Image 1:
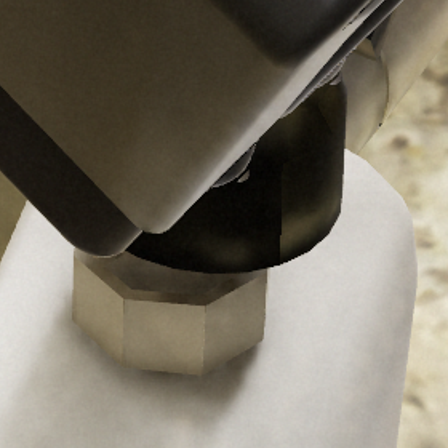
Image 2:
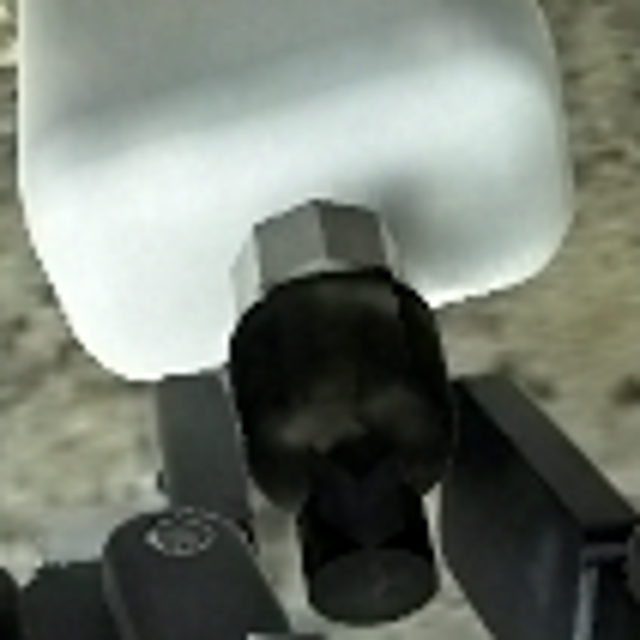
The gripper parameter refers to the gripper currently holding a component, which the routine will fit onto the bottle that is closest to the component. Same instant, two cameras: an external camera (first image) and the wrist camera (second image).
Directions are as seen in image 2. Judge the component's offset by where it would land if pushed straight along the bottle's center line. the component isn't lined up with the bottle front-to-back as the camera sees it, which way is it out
forward, toward the camera
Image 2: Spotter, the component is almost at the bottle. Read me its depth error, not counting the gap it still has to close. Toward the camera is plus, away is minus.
+3 mm
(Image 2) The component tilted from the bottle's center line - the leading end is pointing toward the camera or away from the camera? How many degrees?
toward, 1 degree
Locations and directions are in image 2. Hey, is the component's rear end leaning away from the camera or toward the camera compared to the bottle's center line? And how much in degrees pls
away, 1 degree
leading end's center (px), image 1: [205, 190]
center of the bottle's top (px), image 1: [173, 236]
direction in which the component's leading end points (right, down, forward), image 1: [0.02, 0.75, 0.66]
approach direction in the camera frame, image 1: [0.00, 0.74, 0.68]
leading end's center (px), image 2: [331, 346]
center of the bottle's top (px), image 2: [324, 315]
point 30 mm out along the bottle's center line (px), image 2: [365, 538]
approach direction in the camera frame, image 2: [-0.03, -0.74, 0.67]
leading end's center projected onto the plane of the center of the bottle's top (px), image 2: [323, 298]
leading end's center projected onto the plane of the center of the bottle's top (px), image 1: [202, 245]
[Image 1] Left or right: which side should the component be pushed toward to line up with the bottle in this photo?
left
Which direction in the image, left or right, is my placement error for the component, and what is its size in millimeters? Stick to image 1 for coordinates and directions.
Right, 3 mm
